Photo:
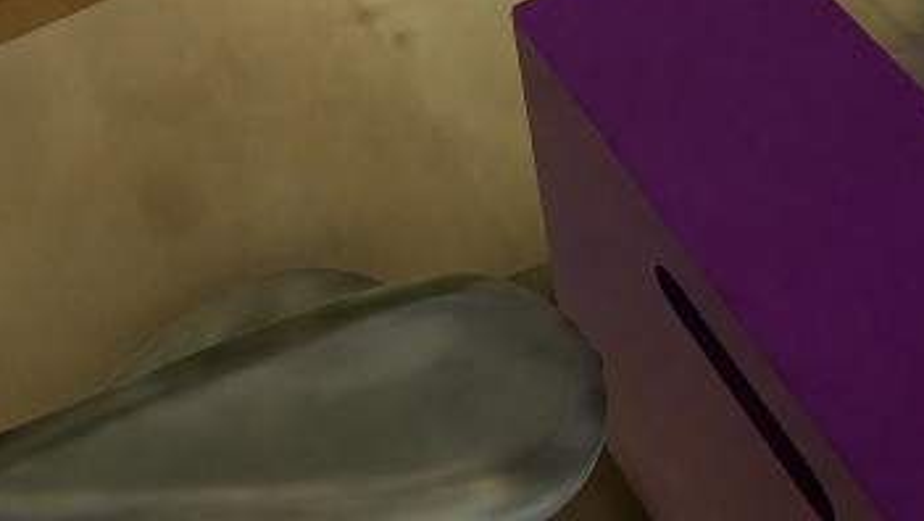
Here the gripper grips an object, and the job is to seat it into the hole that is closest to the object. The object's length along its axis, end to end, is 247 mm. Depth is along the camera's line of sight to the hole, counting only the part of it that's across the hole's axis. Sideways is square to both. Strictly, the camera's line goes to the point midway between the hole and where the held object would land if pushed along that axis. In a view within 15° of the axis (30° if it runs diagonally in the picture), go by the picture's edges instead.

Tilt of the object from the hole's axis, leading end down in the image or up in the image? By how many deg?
11° down
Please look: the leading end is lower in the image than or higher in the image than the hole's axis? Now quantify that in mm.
6.9 mm higher
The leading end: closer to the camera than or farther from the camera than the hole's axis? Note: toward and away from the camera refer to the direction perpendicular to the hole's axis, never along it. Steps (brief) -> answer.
Leading end at (599, 363), hole at (739, 387)
Gap along the axis ≈ 8.5 mm
Pushed straight in, it lands at (681, 323)
Its miss has a component of 20.0 px farther from the camera
Scale that way ≈ 2.88 px/mm
Offset = 20.0 / 2.88 = 6.9 mm
So: farther
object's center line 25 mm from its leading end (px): (332, 428)
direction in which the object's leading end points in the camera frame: [0.97, -0.21, 0.10]
